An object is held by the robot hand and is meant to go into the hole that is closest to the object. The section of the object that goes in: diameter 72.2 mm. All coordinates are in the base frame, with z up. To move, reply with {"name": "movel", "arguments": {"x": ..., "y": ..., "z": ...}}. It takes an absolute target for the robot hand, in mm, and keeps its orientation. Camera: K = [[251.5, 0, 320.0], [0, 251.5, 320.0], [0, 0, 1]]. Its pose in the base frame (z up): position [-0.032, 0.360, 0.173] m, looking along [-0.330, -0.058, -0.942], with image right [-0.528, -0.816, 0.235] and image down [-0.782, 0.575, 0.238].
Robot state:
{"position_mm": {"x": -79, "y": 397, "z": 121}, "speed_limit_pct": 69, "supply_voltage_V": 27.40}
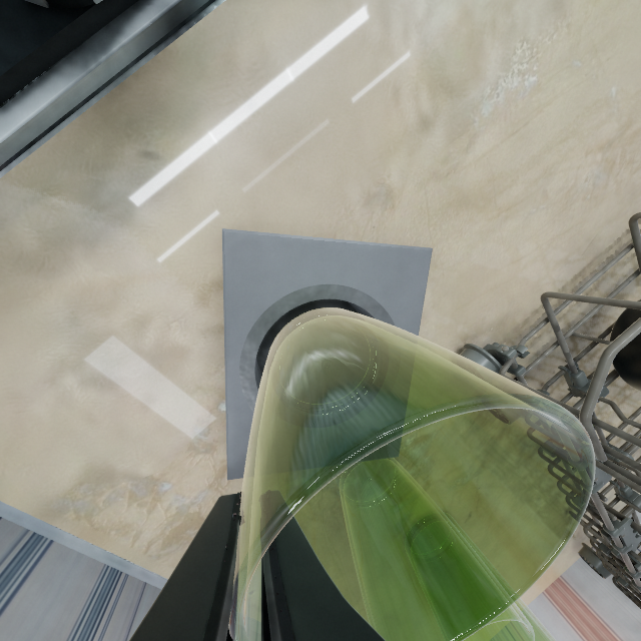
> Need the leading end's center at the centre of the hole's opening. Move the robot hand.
{"name": "movel", "arguments": {"x": -84, "y": 398, "z": 117}}
